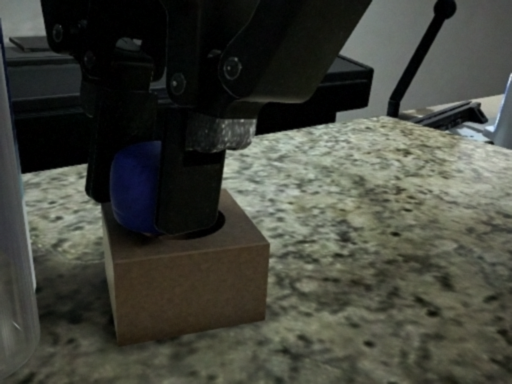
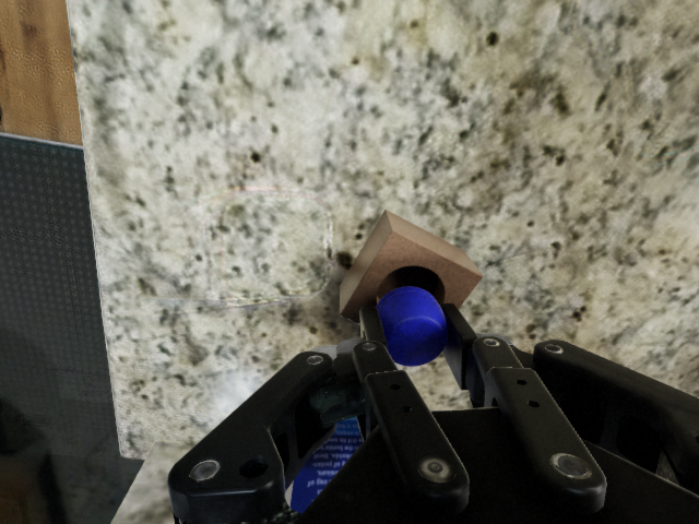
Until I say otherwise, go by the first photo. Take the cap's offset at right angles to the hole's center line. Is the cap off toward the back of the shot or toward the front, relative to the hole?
Toward the front
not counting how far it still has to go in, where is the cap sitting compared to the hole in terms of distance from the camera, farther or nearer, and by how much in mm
nearer, 2.5 mm
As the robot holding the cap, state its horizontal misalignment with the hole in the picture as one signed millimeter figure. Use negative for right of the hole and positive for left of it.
+6.7 mm
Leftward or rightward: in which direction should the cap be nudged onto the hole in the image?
Rightward
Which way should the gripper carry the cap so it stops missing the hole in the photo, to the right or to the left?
It should carry it to the right.
